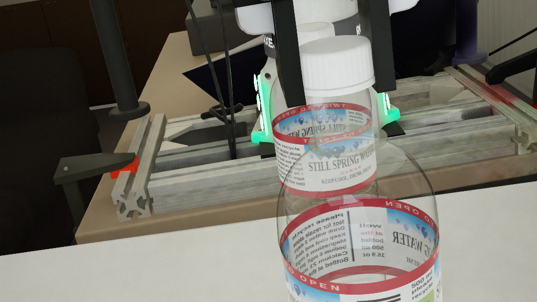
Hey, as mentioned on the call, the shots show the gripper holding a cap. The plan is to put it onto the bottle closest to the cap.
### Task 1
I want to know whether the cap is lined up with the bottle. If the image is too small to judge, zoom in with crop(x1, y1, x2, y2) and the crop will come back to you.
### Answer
crop(230, 0, 430, 200)
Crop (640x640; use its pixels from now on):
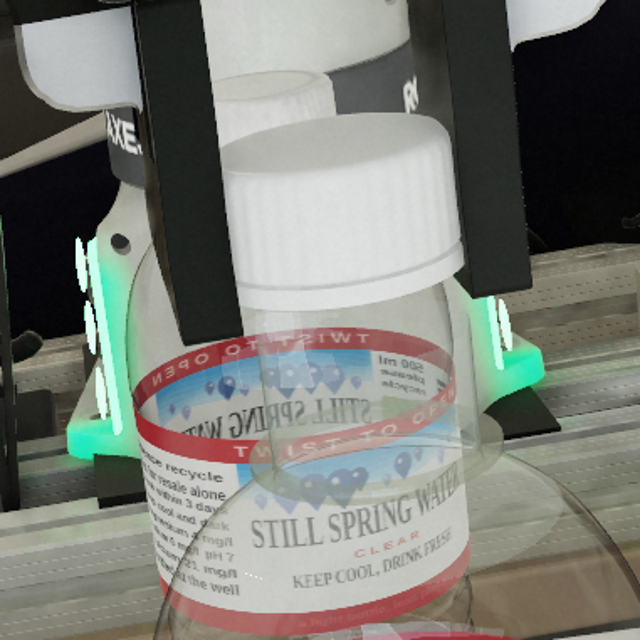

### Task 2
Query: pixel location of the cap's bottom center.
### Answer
(340, 269)

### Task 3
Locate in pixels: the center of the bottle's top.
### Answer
(374, 442)

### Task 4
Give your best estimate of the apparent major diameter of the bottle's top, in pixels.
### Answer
255

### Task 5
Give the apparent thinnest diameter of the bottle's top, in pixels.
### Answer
92

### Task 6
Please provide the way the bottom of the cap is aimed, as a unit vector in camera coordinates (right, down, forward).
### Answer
[0.15, 0.91, 0.37]

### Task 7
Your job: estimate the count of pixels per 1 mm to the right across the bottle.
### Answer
8.6

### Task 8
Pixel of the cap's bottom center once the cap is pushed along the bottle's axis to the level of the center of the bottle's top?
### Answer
(359, 446)

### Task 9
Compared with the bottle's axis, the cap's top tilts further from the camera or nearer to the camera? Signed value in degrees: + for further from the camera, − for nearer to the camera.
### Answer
0

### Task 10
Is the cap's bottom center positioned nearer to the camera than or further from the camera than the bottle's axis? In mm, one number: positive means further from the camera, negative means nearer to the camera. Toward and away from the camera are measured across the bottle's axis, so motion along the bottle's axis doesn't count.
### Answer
-1

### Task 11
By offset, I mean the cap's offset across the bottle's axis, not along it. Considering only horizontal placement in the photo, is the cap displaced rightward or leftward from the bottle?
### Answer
It's displaced leftward.

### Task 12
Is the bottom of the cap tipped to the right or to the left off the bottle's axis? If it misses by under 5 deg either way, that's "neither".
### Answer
neither
